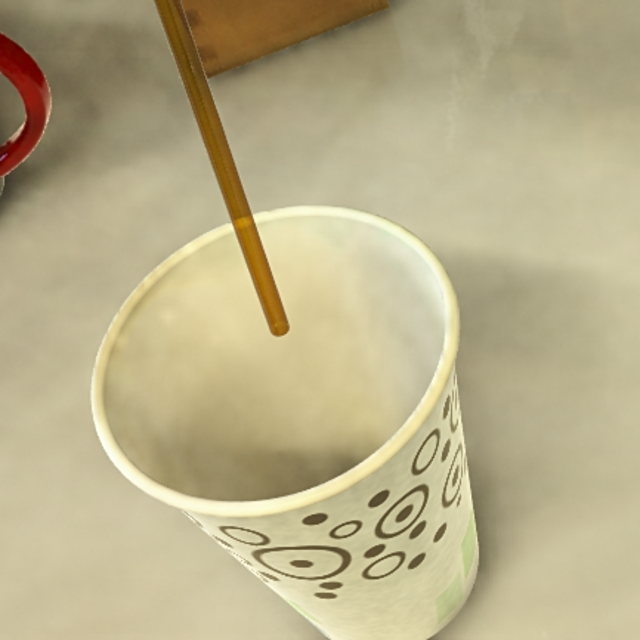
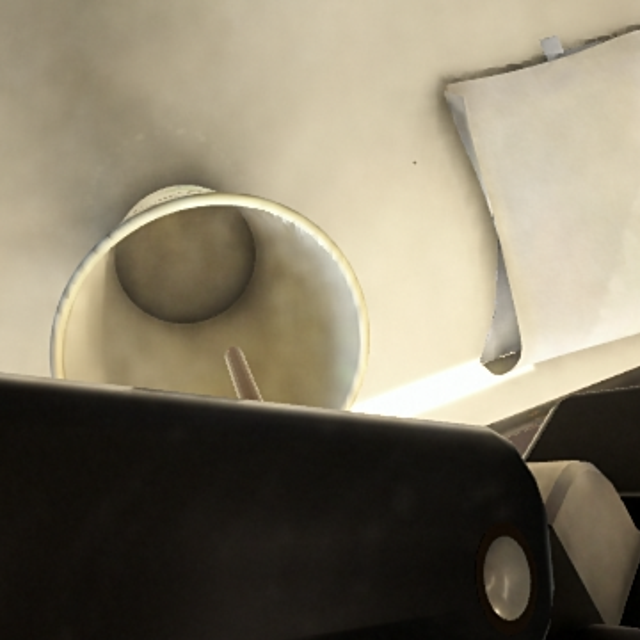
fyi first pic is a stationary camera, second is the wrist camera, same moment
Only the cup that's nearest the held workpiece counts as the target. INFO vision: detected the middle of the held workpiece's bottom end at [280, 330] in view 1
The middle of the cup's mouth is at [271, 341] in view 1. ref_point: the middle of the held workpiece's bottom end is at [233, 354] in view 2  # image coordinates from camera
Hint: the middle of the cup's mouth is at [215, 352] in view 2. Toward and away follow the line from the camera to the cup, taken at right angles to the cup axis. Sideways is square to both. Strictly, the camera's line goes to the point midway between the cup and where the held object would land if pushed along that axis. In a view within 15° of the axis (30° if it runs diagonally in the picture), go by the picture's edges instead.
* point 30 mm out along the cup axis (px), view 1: [231, 261]
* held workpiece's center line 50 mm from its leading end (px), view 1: [222, 163]
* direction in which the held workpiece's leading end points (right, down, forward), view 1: [0.17, 0.75, 0.64]
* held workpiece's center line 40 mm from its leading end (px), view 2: [249, 396]
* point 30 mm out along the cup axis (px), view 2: [229, 395]
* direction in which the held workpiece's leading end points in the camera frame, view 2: [-0.16, -0.17, 0.97]
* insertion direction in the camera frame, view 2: [-0.20, -0.28, 0.94]
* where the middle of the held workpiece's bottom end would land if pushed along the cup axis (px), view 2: [230, 347]
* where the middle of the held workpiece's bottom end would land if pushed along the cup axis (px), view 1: [287, 345]
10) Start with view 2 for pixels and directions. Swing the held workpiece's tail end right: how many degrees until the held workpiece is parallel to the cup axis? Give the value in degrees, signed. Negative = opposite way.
+0.4
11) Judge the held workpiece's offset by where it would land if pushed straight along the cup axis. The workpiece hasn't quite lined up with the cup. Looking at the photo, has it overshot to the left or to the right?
It has overshot to the right.
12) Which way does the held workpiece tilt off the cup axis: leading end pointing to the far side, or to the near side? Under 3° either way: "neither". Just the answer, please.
far side
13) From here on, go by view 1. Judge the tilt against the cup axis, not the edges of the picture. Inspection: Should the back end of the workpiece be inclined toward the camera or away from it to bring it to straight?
The back end should be inclined 5.1° toward the camera.
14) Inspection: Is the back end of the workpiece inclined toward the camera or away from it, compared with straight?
The back end is inclined 5.1° away from the camera.
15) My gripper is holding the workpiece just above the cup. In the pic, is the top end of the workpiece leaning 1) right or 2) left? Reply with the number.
1
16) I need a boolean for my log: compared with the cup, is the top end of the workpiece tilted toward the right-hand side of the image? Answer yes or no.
yes
